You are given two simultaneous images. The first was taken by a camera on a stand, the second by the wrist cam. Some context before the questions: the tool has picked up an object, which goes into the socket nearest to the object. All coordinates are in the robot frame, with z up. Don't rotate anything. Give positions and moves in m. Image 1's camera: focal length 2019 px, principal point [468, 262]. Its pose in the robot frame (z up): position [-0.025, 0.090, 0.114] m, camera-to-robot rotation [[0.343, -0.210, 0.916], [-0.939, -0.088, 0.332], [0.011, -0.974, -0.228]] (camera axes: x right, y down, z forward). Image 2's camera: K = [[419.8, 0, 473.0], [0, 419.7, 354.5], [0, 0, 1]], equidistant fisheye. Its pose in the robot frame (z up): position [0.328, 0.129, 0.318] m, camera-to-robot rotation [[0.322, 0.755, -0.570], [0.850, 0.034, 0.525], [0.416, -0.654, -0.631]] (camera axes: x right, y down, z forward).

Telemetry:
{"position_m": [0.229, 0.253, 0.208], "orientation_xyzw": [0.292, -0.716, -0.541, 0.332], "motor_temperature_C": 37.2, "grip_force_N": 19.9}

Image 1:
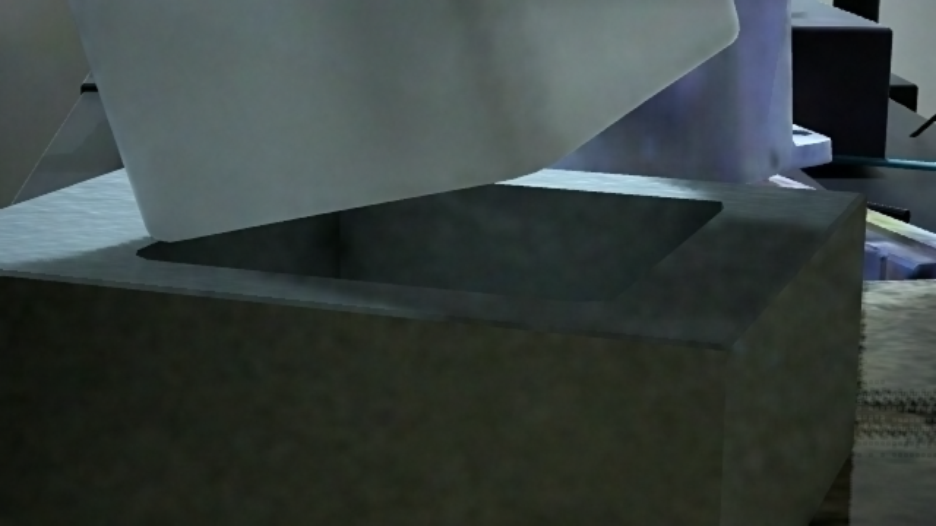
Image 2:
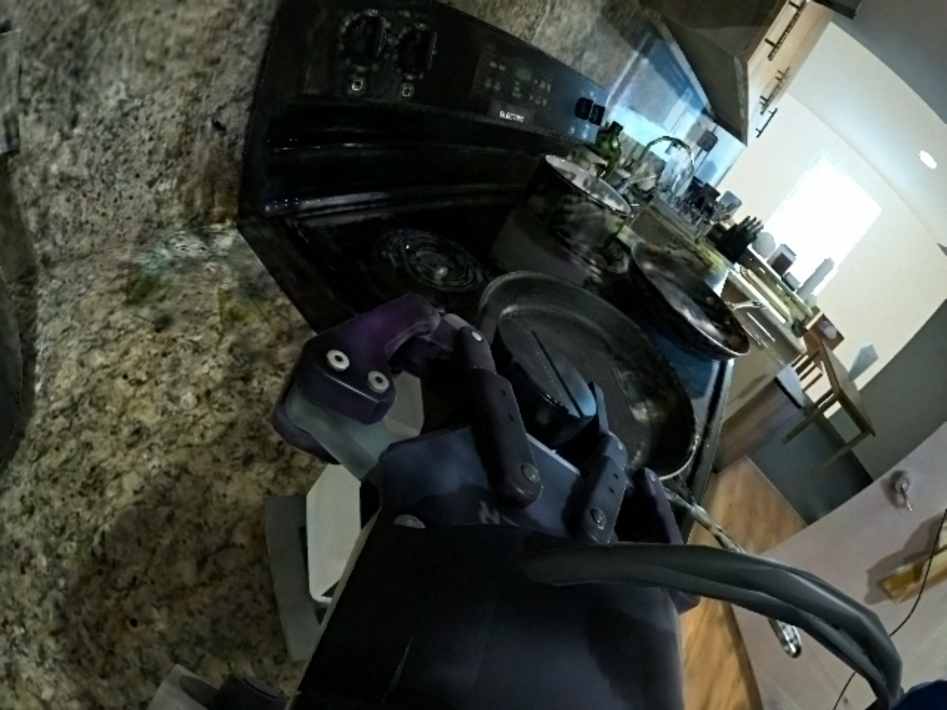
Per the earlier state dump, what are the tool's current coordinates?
[0.229, 0.253, 0.208]

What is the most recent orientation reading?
[0.292, -0.716, -0.541, 0.332]

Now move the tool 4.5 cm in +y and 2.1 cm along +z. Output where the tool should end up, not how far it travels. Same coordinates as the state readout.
[0.229, 0.298, 0.229]
